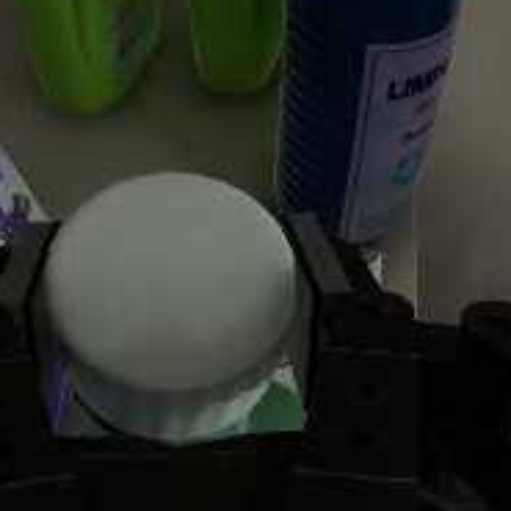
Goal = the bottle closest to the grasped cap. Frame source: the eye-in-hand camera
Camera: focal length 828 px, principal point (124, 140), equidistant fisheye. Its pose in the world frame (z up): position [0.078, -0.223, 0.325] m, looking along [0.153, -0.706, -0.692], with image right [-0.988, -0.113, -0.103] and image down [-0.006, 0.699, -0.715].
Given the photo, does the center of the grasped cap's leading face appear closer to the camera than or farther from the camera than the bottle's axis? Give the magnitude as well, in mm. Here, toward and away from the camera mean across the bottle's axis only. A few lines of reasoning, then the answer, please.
Leading end at (171, 340), bottle at (158, 361)
Gap along the axis ≈ 7.9 mm
Pushed straight on, it lands at (173, 360)
Its miss has a component of 1.0 px closer to the camera
Scale that way ≈ 4.13 px/mm
Offset = 1.0 / 4.13 = 0.2 mm
Final answer: closer, 0.2 mm
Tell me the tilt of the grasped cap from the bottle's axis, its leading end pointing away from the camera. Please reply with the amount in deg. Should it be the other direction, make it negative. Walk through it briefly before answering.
If it were straight, the grasped cap would be seen about 32° from end-on
It's seen about 19° from end-on
Its back end leans 32 - 19 = 13° closer to the camera, so its leading end points farther from the camera
Final answer: 13
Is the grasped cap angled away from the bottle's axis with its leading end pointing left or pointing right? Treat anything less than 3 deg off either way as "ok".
ok
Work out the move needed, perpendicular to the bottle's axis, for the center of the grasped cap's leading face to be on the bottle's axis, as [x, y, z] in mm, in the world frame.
[3.0, 0.3, 0.0]
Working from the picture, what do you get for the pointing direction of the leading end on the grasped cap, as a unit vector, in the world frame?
[0.08, -0.22, -0.97]
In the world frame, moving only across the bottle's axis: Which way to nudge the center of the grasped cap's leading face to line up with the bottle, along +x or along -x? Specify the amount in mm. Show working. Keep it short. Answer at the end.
Move right ≈ -3.0 mm, along [-0.98, -0.19, 0.00]
Move farther from the camera ≈ 0.2 mm, along [0.19, -0.98, 0.00]
x: -3.0 × -0.98 + 0.2 × 0.19 = 3.0 mm
Final answer: +x, 3.0 mm
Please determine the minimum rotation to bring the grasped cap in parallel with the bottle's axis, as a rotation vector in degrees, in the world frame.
[13, 5, 0]
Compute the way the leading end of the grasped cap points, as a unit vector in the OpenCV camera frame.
[0.04, 0.54, 0.84]
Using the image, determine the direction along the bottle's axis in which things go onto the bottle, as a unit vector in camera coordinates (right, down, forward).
[0.10, 0.71, 0.69]
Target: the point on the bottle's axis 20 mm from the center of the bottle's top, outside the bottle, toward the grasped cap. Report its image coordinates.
(151, 307)
